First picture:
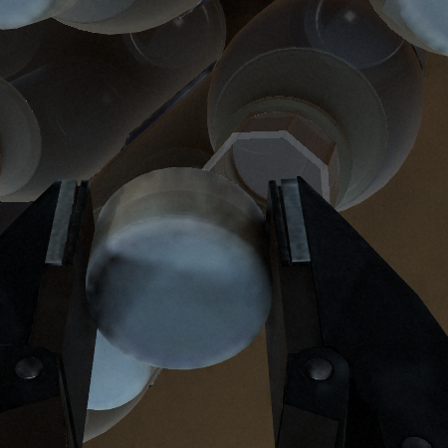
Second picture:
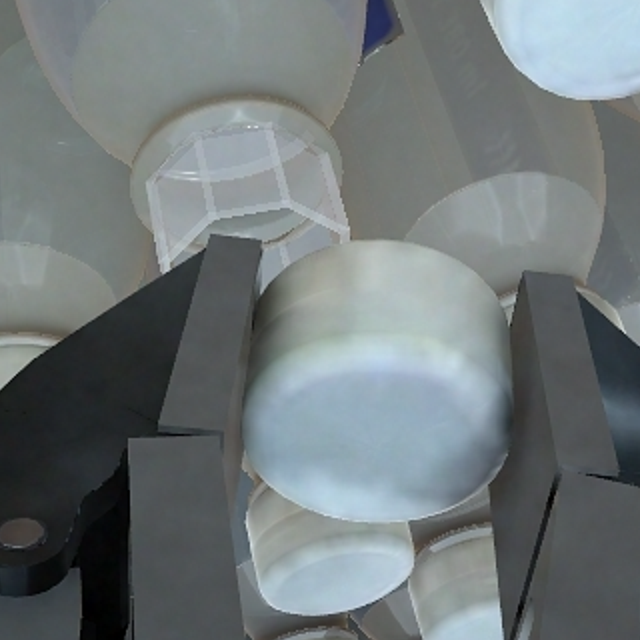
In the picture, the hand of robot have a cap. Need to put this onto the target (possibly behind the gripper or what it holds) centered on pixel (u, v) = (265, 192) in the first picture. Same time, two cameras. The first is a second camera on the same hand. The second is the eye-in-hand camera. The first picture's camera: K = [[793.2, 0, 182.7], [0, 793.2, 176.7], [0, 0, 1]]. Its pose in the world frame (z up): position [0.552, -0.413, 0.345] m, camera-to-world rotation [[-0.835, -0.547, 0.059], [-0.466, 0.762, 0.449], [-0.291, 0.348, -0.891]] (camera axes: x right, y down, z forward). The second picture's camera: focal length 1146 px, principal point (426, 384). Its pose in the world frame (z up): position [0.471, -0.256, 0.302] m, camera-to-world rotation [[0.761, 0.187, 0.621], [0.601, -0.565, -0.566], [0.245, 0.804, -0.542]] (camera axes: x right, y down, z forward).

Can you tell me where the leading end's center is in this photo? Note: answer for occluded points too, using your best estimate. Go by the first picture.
(181, 242)
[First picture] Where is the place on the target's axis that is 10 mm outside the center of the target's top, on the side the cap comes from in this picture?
(255, 211)
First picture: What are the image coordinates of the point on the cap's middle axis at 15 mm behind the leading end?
(179, 291)
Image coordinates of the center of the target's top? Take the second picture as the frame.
(258, 271)
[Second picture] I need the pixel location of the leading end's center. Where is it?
(380, 337)
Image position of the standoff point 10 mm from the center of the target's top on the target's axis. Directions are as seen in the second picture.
(271, 329)
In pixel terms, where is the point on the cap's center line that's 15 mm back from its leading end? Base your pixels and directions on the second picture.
(376, 427)
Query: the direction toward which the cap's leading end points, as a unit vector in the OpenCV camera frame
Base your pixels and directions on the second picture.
[0.00, -0.72, 0.69]
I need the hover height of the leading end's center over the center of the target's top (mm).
16.8 mm
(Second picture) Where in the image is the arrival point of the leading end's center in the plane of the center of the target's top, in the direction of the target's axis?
(351, 238)
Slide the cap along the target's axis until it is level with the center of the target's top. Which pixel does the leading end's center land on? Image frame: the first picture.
(205, 207)
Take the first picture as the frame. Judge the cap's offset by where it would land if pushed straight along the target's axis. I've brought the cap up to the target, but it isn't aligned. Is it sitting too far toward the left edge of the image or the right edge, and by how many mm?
The left edge, 12.2 mm
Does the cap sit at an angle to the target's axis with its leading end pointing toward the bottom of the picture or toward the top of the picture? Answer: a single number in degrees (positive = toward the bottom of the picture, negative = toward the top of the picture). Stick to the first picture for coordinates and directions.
-7.4
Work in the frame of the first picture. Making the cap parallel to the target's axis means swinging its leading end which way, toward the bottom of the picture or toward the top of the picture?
Down
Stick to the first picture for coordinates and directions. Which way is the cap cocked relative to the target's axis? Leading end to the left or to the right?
Left
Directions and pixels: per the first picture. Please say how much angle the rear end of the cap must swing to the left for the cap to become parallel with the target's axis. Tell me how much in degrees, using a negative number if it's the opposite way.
15.3
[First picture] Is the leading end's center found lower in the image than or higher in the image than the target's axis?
Lower
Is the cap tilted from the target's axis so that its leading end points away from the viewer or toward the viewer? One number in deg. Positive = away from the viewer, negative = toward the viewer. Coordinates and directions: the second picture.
11.1
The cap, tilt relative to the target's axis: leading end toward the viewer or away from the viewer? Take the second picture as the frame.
Away
